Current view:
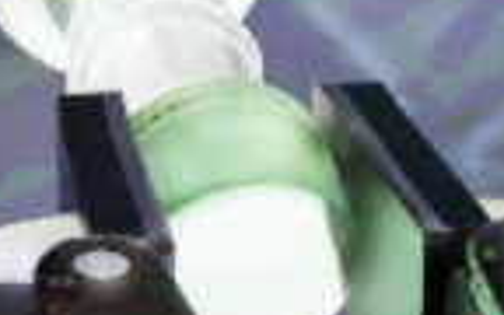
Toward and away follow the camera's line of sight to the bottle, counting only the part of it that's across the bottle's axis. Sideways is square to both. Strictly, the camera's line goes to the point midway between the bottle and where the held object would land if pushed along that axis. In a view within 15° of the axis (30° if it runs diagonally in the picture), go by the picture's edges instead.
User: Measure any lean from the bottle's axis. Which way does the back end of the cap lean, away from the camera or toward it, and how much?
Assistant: Away from the camera, 6 degrees.

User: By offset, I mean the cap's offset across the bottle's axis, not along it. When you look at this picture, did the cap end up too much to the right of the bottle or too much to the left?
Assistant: right

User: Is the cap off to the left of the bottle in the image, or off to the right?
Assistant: It's off to the right.

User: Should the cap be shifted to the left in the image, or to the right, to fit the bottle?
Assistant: It should be shifted to the left.
